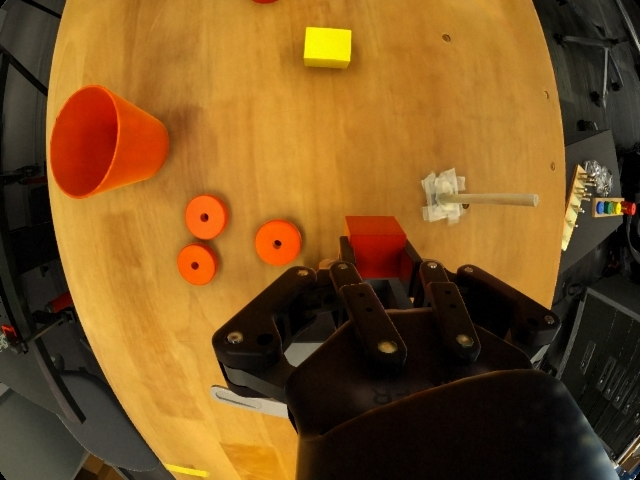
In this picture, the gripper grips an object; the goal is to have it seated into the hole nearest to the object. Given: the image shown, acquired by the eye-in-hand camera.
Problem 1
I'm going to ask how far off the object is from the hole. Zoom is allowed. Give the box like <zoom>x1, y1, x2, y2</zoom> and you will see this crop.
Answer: <zoom>320, 210, 450, 340</zoom>
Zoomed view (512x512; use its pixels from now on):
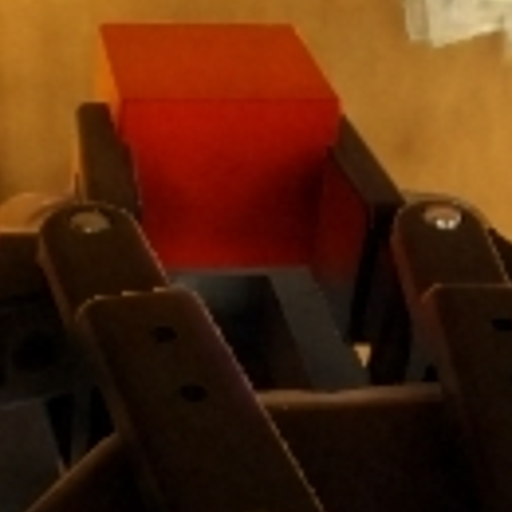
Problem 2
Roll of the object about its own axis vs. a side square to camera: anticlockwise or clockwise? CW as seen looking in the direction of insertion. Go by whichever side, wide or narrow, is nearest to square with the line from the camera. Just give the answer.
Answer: Anticlockwise
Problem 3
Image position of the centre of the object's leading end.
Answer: [201, 216]
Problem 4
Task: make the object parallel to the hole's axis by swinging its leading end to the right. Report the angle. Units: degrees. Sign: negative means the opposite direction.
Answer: 0
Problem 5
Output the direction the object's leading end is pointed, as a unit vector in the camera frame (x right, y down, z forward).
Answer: [0.01, 0.91, 0.42]
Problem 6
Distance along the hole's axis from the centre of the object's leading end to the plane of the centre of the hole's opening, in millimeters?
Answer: 17.2 mm
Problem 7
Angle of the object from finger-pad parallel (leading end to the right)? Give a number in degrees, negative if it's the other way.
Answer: 0
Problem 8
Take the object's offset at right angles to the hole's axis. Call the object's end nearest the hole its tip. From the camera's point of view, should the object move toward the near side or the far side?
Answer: Toward the near side.
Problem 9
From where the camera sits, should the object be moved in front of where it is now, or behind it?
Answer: in front
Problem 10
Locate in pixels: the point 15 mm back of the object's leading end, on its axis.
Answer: [208, 134]
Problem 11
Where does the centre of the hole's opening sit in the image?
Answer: [188, 337]
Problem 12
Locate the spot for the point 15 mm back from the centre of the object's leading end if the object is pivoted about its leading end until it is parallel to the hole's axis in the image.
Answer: [208, 135]
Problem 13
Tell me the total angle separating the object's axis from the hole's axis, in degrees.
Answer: 0
